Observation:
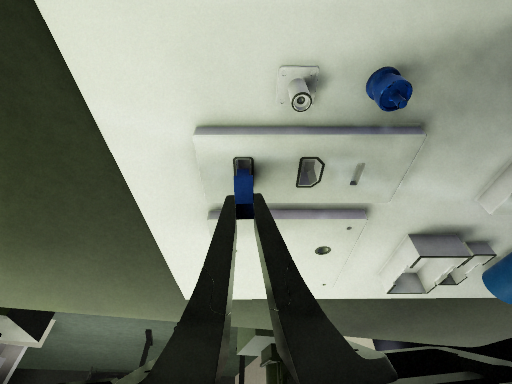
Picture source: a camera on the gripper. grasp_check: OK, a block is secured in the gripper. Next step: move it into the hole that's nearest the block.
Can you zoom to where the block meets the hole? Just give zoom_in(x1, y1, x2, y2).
zoom_in(190, 140, 290, 240)
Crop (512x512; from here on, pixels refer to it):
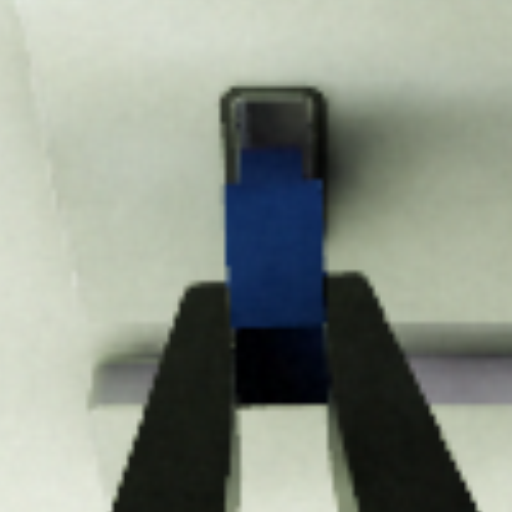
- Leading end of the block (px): (271, 218)
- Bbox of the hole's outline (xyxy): [236, 100, 311, 237]
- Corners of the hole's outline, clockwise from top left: (236, 100), (308, 100), (311, 237), (245, 237)
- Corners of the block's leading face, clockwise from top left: (238, 147), (300, 145), (302, 284), (244, 286)
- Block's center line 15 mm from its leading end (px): (276, 298)
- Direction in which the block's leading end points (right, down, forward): [-0.07, -0.56, 0.82]
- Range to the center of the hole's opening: 13.7 cm
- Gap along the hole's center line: 4 mm
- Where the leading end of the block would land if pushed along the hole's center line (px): (272, 196)
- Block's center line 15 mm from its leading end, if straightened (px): (267, 319)
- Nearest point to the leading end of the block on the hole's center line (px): (274, 194)
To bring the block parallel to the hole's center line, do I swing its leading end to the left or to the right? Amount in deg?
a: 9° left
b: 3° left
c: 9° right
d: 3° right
d
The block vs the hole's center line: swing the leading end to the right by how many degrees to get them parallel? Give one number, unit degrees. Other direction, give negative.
3
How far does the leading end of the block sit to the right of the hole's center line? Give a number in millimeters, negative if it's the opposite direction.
0
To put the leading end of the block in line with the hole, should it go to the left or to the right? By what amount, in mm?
0 mm
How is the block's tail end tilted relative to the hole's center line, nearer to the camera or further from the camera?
Nearer
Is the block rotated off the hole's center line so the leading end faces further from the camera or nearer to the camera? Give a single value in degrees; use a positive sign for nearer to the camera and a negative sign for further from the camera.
-10
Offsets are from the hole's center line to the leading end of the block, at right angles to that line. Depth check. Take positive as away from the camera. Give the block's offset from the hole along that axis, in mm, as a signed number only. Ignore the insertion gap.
+4
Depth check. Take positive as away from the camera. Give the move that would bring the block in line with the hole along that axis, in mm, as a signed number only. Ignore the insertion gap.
-4
